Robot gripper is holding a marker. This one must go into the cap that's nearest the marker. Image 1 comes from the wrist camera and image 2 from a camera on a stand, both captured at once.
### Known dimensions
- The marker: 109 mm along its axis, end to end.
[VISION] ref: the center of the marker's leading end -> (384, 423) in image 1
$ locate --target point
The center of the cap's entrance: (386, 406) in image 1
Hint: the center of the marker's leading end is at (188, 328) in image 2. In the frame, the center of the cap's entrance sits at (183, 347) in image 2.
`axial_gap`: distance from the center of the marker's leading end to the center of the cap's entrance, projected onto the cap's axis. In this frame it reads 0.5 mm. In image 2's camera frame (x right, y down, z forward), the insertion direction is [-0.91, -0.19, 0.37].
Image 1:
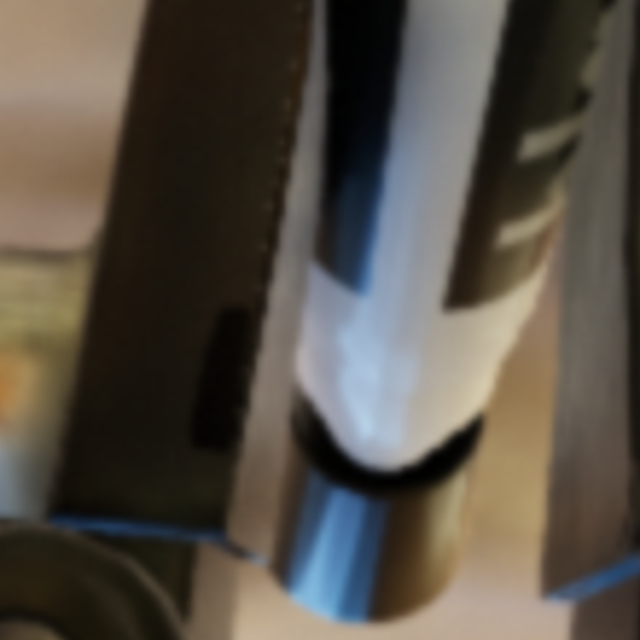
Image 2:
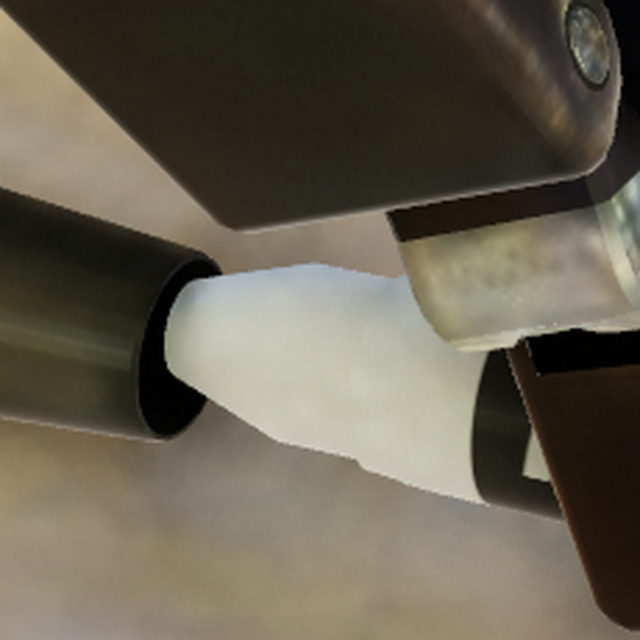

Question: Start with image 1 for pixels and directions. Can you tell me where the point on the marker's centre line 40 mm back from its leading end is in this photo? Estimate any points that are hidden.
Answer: (447, 70)

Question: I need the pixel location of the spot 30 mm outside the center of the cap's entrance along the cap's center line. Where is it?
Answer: (434, 162)

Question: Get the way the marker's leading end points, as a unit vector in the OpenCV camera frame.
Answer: [-0.07, 0.69, 0.72]

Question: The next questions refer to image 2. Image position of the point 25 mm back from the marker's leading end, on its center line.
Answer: (472, 389)

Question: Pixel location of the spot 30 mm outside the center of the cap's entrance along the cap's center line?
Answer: (523, 428)

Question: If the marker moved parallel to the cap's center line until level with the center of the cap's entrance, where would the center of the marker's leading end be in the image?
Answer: (183, 327)

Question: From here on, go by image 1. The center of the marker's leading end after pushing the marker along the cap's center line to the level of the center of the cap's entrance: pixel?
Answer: (383, 426)

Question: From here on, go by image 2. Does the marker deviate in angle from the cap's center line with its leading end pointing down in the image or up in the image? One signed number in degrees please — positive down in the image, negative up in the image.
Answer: 0.9

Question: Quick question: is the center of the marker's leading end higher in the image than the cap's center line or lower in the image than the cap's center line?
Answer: higher
